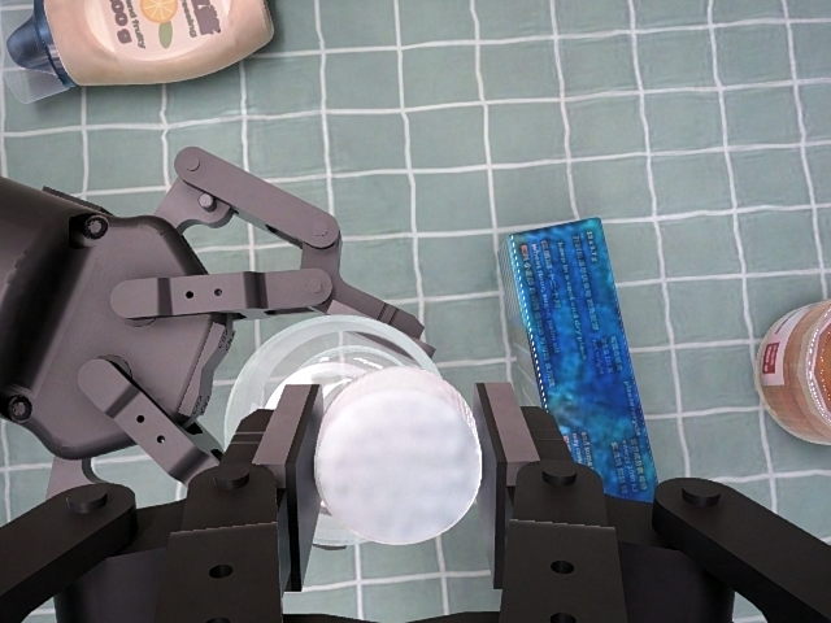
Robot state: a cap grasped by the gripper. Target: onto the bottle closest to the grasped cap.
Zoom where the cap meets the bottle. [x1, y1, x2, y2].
[100, 133, 590, 623]
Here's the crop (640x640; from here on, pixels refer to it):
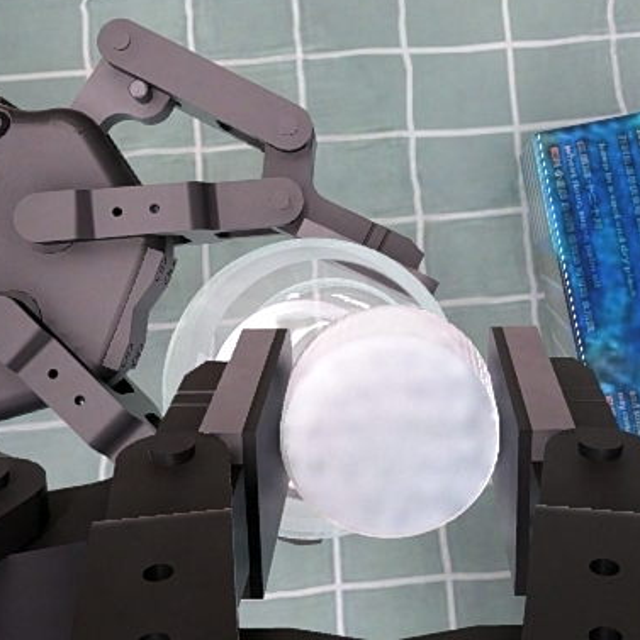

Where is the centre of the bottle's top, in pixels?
(296, 396)

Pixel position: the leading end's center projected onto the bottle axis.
(293, 397)

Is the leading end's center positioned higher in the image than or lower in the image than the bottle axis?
lower

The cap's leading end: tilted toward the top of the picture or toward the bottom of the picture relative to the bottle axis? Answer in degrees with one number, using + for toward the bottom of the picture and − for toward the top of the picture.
-20.3

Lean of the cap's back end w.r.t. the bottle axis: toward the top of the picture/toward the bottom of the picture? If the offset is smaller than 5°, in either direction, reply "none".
down

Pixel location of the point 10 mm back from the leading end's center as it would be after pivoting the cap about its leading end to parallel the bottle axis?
(390, 405)

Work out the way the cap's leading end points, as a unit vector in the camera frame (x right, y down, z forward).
[-0.02, -0.24, 0.97]

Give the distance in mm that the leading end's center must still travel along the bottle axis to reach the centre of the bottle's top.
Hard to tell when looking along the axis: probably 3 to 21 mm. A side view would help.

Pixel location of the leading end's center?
(389, 402)

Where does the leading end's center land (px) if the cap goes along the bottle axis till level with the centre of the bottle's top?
(389, 400)
